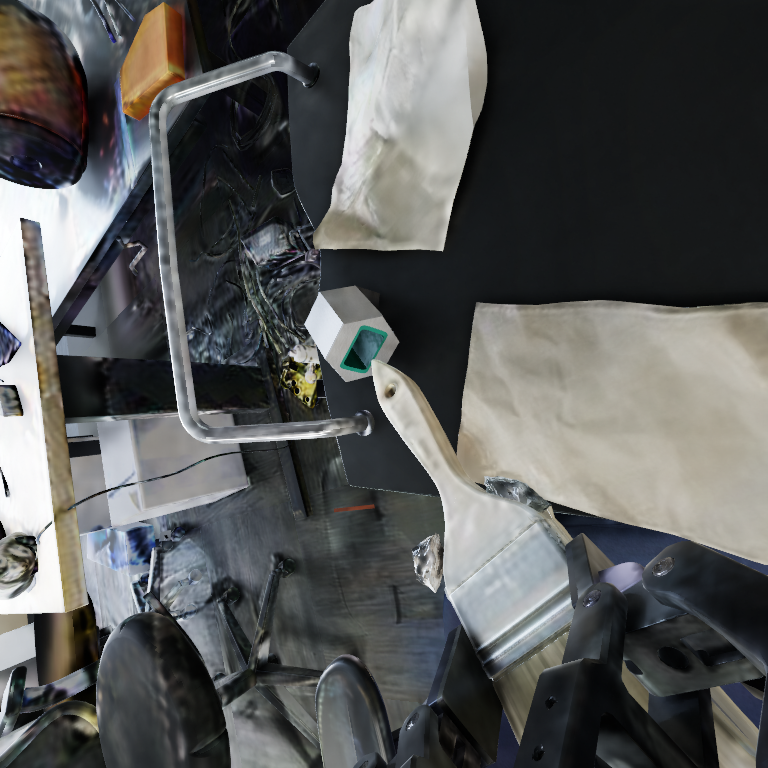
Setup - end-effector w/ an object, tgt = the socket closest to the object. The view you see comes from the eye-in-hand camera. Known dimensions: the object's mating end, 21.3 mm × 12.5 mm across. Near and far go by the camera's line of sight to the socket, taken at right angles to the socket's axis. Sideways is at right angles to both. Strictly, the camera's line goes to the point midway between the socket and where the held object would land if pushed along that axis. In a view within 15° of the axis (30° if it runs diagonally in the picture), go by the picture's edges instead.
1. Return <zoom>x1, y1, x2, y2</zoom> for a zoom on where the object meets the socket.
<zoom>290, 310, 470, 490</zoom>
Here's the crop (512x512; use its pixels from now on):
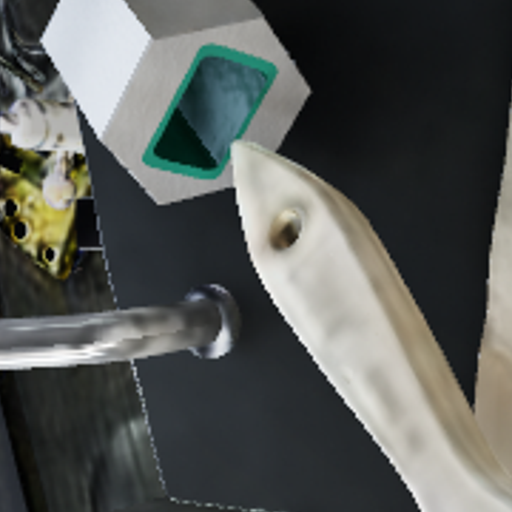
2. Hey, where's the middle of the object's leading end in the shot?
(252, 150)
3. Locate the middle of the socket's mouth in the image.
(210, 114)
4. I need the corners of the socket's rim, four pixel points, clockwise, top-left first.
(204, 52), (270, 73), (215, 172), (149, 156)
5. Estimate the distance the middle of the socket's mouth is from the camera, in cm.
24.6 cm
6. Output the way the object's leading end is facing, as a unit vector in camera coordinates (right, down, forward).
[-0.38, -0.61, 0.69]
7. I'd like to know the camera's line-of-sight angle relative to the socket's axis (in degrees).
40
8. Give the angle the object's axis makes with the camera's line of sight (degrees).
43
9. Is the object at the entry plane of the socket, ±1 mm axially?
No
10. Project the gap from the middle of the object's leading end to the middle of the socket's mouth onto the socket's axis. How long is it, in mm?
12 mm
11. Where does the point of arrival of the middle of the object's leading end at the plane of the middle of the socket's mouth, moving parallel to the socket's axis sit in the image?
(229, 120)
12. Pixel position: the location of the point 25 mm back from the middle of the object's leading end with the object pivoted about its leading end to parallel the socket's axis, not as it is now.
(304, 219)
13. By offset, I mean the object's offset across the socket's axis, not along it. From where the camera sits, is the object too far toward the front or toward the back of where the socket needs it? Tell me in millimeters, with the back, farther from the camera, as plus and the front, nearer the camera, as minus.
+4 mm
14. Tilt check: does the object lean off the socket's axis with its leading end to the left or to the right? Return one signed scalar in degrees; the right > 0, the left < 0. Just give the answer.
+3
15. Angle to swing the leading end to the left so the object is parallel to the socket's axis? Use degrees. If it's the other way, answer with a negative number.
+3
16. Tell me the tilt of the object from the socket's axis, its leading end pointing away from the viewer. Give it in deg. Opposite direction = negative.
-1
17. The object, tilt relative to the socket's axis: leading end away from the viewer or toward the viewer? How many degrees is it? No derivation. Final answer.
1° toward
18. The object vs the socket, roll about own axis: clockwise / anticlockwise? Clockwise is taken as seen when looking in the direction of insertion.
Clockwise
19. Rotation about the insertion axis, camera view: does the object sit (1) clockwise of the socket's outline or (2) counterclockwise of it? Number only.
1
